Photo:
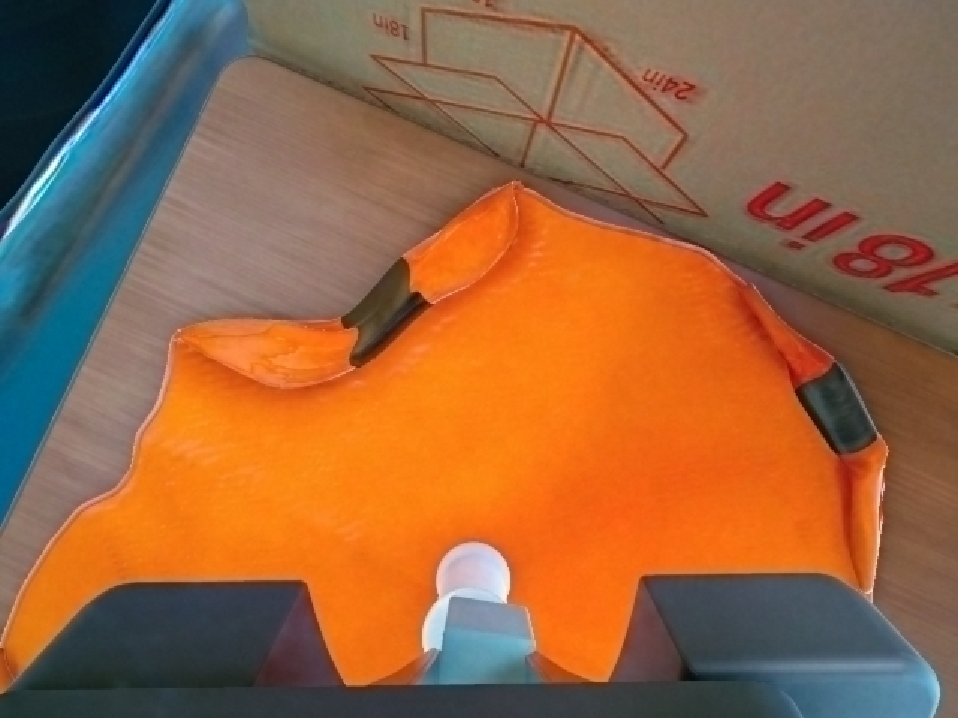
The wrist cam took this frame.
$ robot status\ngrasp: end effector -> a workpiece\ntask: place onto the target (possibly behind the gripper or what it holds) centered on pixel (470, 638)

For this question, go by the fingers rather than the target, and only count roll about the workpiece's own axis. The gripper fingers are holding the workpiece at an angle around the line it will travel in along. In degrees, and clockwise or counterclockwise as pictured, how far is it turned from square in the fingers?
9 degrees, clockwise
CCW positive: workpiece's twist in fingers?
-9°
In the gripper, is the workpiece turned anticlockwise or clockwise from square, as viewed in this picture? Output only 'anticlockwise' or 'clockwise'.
clockwise
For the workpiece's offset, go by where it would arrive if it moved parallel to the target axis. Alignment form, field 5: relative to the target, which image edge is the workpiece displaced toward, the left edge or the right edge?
Right edge
